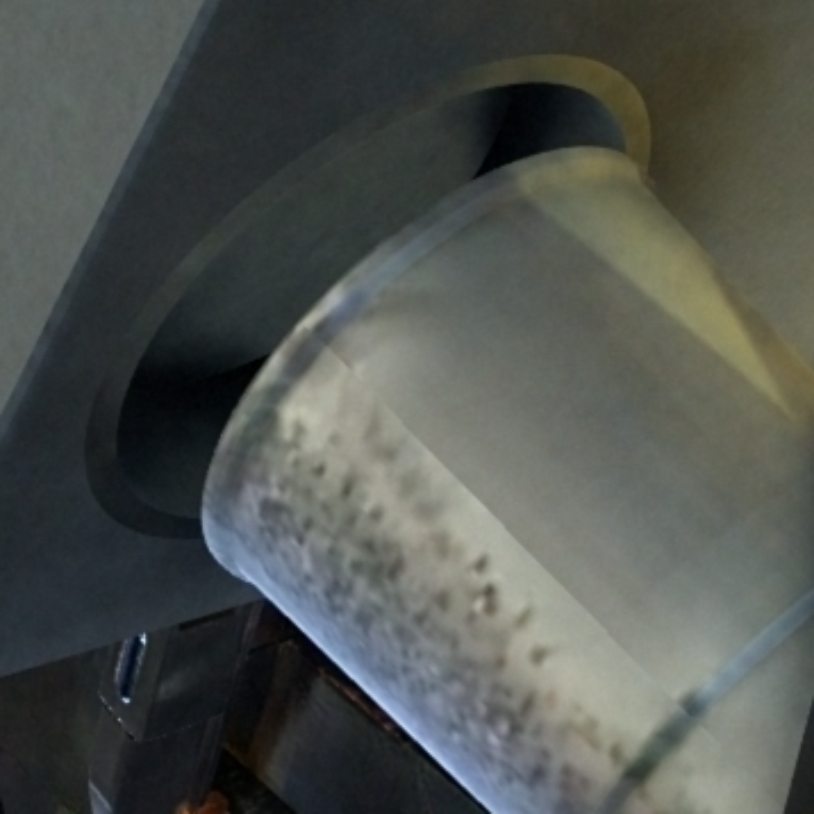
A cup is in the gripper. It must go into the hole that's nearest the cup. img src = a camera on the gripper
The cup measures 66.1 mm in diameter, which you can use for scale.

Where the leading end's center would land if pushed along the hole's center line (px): (411, 337)
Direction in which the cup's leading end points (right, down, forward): [-0.64, -0.66, 0.39]
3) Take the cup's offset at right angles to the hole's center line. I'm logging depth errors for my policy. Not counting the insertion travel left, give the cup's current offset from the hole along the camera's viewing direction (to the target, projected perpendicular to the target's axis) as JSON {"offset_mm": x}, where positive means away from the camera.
{"offset_mm": 9}
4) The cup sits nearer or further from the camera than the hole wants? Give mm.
Further, 9 mm.
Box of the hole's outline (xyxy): [118, 82, 624, 518]
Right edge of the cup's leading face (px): (647, 173)
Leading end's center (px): (437, 368)
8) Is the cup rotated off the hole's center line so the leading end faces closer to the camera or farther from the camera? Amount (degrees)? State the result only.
0 deg
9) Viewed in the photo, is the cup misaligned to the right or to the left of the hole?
Right
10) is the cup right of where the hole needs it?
yes
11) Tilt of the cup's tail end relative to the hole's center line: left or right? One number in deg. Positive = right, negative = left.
+4
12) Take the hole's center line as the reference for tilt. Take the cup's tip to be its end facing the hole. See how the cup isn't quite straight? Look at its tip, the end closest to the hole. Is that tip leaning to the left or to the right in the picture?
Left
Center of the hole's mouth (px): (386, 315)
